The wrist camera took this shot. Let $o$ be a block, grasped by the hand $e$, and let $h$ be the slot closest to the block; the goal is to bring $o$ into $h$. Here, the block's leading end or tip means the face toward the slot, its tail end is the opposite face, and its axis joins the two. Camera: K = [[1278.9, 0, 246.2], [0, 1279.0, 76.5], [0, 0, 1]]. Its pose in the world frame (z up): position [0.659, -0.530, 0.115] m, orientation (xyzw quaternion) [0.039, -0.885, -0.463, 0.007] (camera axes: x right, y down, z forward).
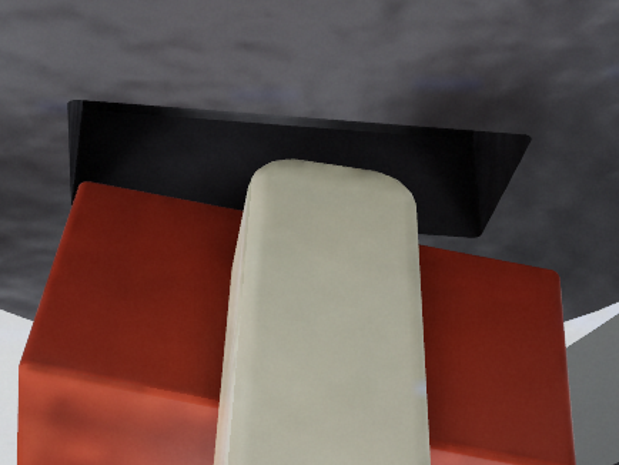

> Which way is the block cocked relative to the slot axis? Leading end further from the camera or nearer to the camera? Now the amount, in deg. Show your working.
If it were straight, the block would be seen about 65° from end-on
It's seen about 48° from end-on
Its tail end leans 65 - 48 = 17° nearer to the camera, so its leading end points further from the camera
=> 17 degrees further
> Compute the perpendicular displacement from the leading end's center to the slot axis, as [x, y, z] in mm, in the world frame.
[1.6, 1.7, 0.0]
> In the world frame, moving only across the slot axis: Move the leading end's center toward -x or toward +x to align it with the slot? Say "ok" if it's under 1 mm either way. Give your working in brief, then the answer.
Move to the right ≈ -1.7 mm, along [-0.99, -0.11, 0.00]
Move further from the camera ≈ 1.6 mm, along [-0.11, 0.99, 0.00]
x: -1.7 × -0.99 + 1.6 × -0.11 = 1.5 mm
=> +x
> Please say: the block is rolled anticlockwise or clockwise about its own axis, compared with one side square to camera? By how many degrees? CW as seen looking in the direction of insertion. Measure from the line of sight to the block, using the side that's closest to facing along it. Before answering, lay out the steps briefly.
Across its leading end, its midline runs from x=74, y=254 to x=531, y=342
Square to the camera, that would run from x=74, y=267 to x=536, y=330
So it's rolled about 5° clockwise
=> 5 degrees clockwise
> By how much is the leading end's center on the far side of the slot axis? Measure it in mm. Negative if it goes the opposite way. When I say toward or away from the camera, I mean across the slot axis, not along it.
-1.6
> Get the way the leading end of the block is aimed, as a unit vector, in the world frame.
[-0.13, 0.28, -0.95]
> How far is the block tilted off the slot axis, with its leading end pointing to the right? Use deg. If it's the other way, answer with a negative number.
6
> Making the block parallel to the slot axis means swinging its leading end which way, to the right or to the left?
Left
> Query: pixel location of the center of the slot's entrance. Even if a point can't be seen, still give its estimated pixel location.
x=289, y=174
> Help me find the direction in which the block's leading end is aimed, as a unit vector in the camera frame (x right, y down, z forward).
[0.13, -0.62, 0.78]
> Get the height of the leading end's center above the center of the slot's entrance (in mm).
19.5
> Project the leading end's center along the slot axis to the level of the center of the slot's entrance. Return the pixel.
x=302, y=168
